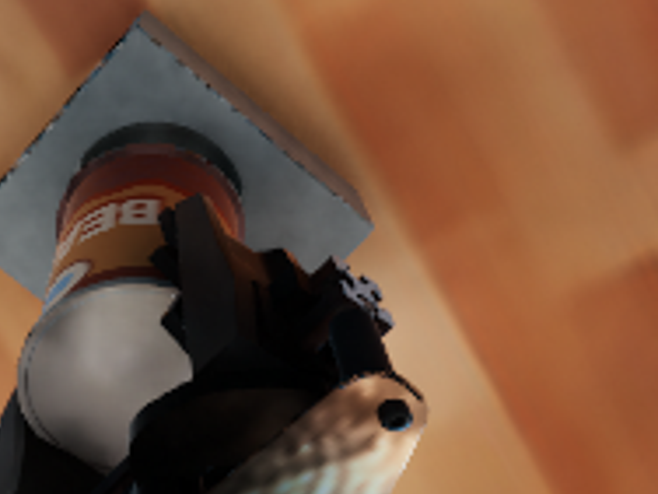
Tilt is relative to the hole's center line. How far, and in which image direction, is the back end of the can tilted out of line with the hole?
3° to the right
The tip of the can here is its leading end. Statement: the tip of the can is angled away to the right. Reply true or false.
false
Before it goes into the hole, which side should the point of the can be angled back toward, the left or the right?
It should be angled back toward the right.
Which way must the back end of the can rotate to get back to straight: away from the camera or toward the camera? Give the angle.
Toward the camera, 9°
